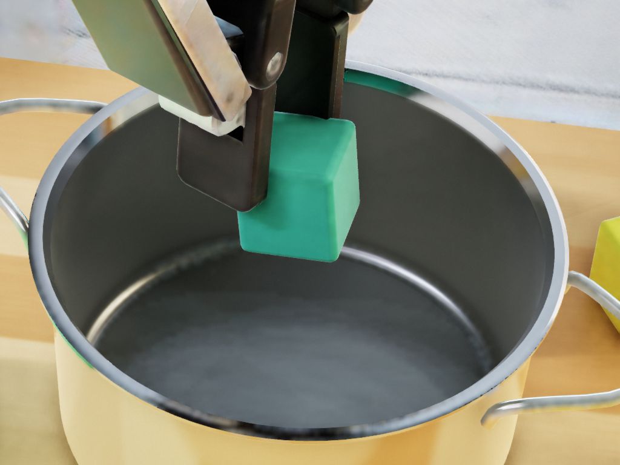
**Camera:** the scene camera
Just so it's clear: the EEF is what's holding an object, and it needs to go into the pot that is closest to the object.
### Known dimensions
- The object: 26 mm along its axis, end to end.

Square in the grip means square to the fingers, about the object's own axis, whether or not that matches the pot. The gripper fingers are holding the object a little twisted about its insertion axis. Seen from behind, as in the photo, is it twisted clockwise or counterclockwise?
Counterclockwise
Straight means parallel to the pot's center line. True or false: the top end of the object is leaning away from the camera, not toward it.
True
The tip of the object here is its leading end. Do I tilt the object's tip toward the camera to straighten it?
No.
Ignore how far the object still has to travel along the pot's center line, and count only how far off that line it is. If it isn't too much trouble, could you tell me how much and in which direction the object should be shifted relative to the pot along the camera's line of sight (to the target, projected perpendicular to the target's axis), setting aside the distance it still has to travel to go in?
1.1 mm away from the camera
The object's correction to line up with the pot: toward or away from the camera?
Away
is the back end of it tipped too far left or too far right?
left
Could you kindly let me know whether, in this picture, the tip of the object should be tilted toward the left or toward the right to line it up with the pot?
The tip should be tilted toward the left.
